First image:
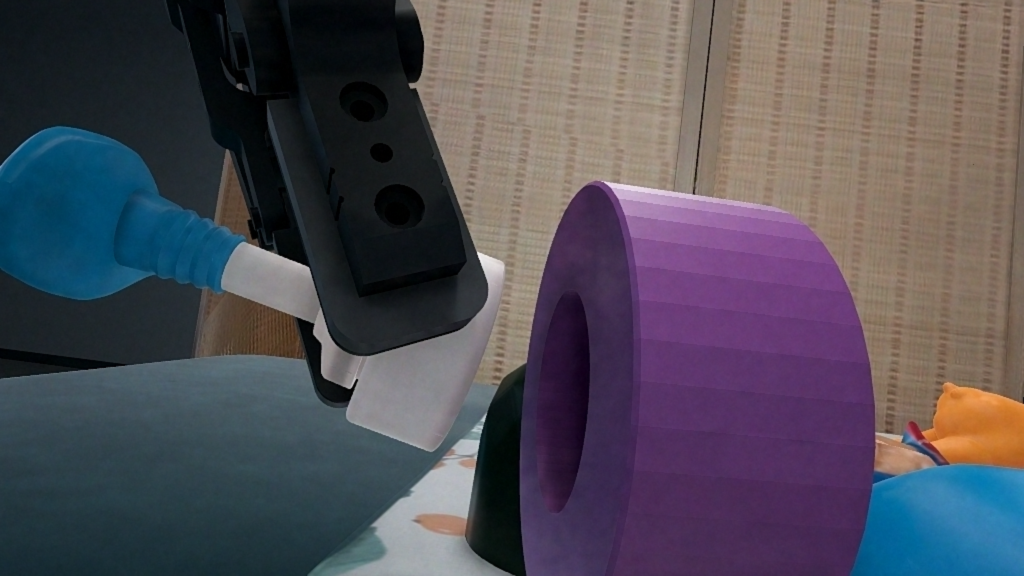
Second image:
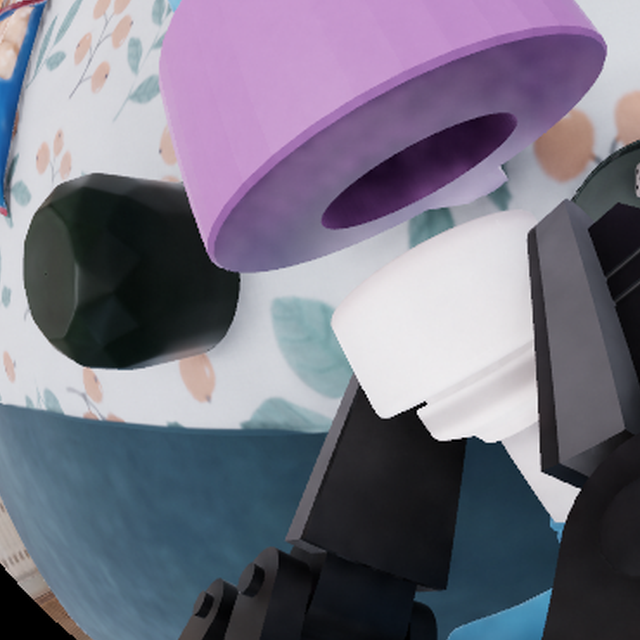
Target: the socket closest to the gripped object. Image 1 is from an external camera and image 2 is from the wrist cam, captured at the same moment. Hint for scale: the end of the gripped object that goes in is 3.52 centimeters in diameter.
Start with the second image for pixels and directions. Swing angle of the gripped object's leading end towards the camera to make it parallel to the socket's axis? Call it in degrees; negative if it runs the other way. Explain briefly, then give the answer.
If it were straight, the gripped object would be seen about 90° from end-on
It's seen about 75° from end-on
Its tail end leans 90 - 75 = 15° closer to the camera, so its leading end points farther from the camera
Final answer: 15

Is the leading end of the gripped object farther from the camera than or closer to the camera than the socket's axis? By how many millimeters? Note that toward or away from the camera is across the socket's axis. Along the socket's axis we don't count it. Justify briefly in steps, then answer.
The second image: leading end at x=436, y=277, socket at x=422, y=176
The first image: leading end at x=467, y=354, socket at x=558, y=396
Let g be the gap along the axis, d the offset away from the second image's camera, and s the offset to the right in the second image
s ≈ -5.9 mm
In the second image it looks 14.6 mm out along the axis: 0.97 g + 0.22 d + 0.01 s = 14.6
In the first image it looks -5.9 mm across the axis (down is positive): 0.96 d + 0.28 s = -5.9
Solving: g = 16.1 mm, d = -4.4 mm
Final answer: Closer, 4.4 mm
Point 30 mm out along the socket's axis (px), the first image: x=381, y=379
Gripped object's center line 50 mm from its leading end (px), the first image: x=181, y=246
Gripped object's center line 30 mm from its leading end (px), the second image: x=540, y=445
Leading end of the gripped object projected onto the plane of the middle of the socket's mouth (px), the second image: x=387, y=188
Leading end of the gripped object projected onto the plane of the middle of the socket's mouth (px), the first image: x=555, y=363

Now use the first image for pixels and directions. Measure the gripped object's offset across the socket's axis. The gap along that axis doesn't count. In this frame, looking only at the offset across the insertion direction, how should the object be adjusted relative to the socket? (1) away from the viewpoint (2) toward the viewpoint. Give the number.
2

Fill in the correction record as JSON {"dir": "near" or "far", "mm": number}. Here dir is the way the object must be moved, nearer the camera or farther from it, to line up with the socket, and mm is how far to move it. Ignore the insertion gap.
{"dir": "near", "mm": 4.6}
